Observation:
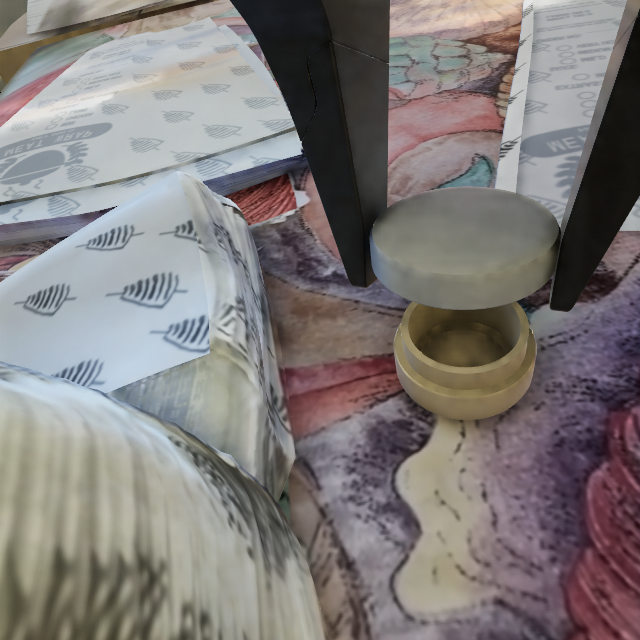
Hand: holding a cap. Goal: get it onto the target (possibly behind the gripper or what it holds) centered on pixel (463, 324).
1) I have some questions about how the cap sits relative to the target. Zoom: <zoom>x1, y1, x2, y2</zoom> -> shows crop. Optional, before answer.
<zoom>300, 120, 640, 460</zoom>
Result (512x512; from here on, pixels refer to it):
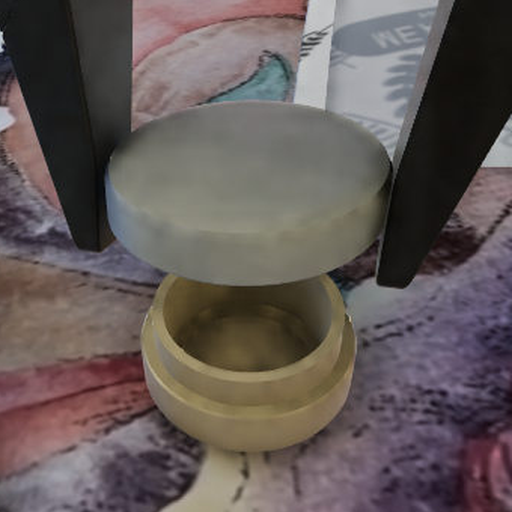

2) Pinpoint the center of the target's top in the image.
[245, 307]

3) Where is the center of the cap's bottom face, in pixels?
[240, 206]

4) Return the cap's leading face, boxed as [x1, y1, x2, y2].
[107, 144, 385, 288]

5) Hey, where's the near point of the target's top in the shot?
[244, 382]

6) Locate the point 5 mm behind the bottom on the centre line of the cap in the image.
[242, 177]

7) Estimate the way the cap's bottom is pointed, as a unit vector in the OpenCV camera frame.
[0.13, 0.78, 0.62]

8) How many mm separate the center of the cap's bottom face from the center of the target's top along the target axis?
29.3 mm

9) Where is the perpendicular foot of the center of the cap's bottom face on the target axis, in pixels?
[248, 178]

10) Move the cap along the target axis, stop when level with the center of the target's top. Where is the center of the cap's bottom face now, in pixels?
[239, 335]

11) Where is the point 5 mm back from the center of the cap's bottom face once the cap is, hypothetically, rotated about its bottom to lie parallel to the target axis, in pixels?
[240, 179]

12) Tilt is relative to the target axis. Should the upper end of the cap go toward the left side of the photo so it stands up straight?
Yes

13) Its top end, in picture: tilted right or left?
right

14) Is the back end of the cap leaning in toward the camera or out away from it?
away

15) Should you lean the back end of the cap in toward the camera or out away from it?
toward

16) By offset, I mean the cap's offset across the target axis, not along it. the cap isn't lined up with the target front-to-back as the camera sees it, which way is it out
forward, toward the camera

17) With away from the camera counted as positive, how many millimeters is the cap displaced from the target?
-6.6 mm

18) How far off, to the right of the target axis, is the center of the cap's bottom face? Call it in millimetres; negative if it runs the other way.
-1.0

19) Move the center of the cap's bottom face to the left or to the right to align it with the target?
Right

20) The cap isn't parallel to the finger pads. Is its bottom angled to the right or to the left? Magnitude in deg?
0°
